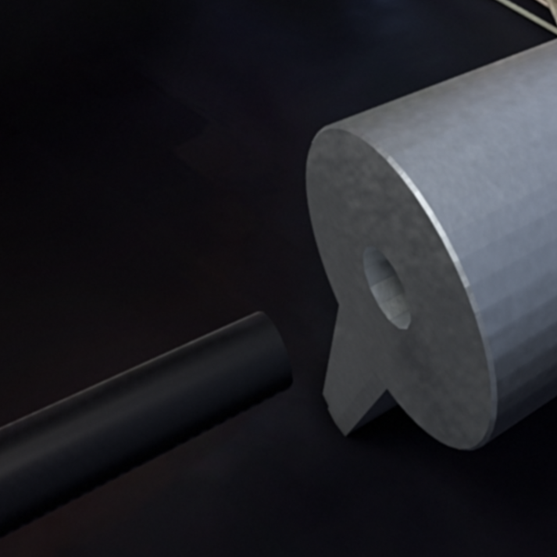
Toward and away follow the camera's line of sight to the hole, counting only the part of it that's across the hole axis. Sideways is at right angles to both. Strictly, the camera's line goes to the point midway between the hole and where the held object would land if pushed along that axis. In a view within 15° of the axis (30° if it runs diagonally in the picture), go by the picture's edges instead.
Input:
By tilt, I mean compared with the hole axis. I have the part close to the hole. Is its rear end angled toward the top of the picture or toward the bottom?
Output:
Top

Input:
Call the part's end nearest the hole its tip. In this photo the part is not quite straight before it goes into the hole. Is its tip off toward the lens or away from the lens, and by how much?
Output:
Away from the lens, 4°

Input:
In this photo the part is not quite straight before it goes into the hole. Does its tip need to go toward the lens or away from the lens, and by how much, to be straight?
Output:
Toward the lens, 4°
